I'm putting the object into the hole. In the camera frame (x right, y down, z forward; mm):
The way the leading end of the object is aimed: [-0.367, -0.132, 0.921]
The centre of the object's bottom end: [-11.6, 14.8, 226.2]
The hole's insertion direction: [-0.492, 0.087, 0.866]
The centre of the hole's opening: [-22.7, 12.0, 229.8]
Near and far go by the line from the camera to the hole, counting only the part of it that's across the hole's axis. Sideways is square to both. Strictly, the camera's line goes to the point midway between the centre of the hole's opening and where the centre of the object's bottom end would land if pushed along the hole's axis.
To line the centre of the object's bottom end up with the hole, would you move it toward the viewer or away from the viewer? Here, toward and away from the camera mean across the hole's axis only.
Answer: toward
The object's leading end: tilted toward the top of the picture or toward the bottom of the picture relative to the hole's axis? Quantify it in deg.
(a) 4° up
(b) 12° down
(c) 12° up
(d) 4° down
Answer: c
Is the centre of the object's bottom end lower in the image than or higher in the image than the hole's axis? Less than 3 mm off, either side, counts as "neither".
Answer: lower
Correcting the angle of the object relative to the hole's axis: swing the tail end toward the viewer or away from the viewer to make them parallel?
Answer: away
